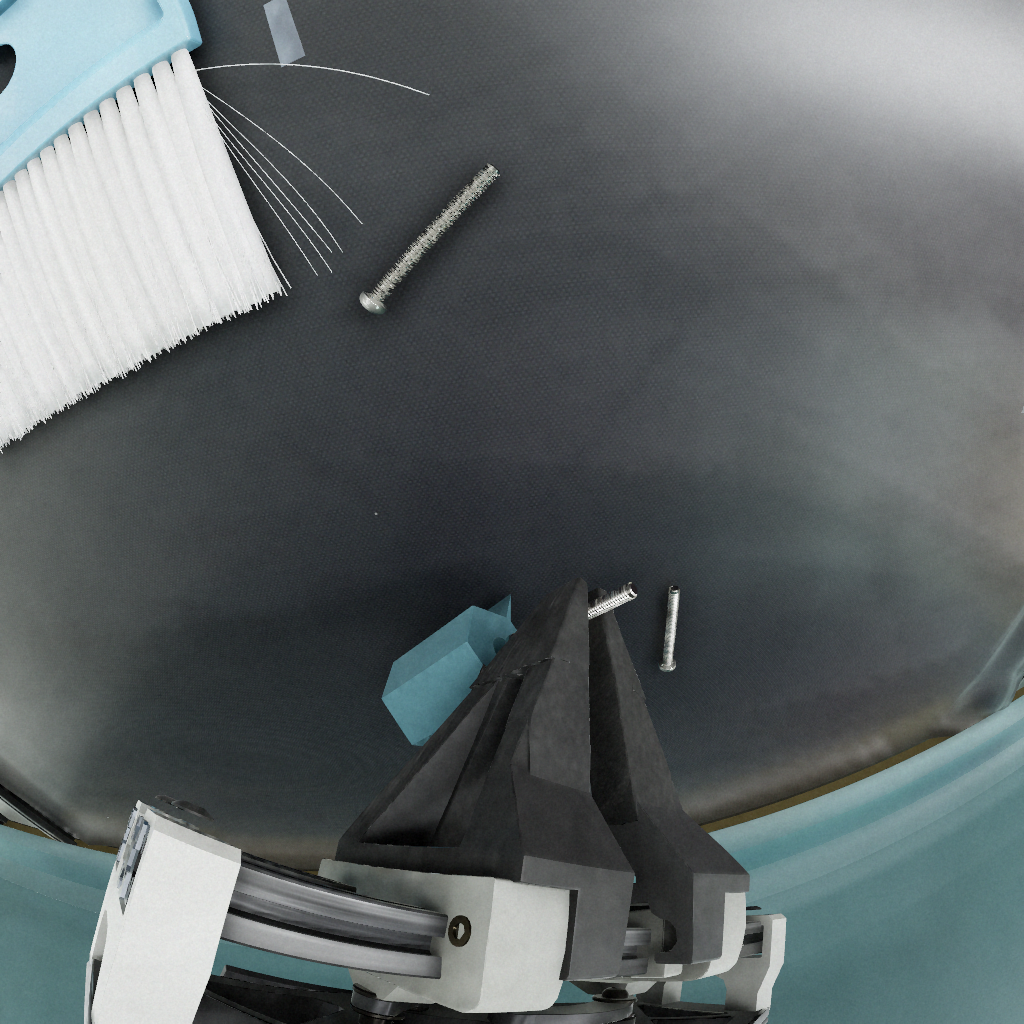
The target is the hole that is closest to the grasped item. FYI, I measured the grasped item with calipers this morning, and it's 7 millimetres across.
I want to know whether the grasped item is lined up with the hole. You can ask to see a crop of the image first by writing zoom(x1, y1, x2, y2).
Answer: zoom(460, 590, 560, 690)
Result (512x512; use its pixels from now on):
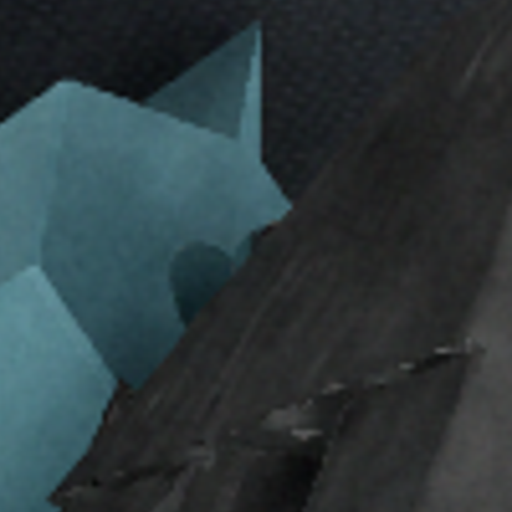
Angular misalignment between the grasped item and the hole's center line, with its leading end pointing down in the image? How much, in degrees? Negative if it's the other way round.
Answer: -6
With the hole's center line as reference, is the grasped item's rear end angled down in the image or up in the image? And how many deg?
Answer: down, 6°
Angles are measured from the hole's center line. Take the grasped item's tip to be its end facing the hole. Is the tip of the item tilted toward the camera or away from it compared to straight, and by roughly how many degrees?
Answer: Away from the camera, 16°
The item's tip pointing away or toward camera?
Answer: away
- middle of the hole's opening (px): [233, 320]
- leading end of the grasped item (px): [266, 294]
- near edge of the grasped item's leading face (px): [227, 317]
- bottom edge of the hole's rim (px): [284, 396]
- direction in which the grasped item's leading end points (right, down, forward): [-0.66, 0.47, 0.59]
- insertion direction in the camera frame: [-0.74, 0.59, 0.33]
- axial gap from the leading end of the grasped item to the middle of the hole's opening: 2.7 mm
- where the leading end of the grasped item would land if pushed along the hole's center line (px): [229, 318]
